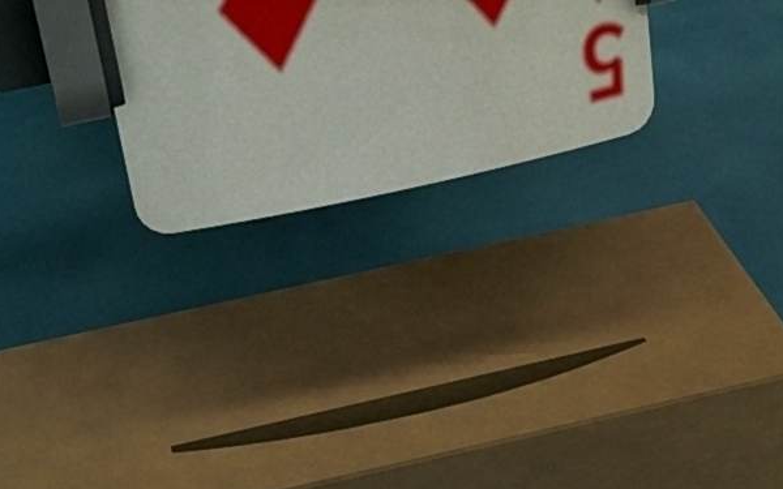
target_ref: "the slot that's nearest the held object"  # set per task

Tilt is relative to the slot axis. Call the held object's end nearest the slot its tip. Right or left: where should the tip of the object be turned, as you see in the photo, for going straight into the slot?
left
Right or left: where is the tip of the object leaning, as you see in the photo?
right
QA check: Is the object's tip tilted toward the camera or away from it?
The tip is tilted 16° toward the camera.
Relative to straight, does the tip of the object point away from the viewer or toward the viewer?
toward
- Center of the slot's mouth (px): (416, 402)
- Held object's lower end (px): (405, 184)
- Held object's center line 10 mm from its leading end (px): (392, 90)
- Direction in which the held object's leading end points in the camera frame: [0.16, 0.89, 0.42]
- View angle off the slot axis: 49 deg
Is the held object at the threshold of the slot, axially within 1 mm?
No
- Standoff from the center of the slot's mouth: 29.5 mm
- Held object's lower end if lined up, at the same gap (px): (402, 186)
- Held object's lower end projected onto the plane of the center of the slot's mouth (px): (419, 399)
